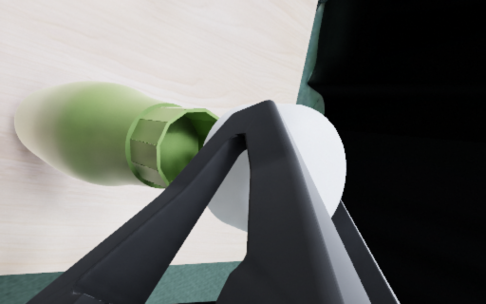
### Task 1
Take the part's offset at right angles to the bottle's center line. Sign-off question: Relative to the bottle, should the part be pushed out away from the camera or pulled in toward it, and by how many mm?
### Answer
In toward the camera, 2 mm
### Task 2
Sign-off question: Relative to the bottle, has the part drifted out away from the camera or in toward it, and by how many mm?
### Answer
Out away from the camera, 2 mm
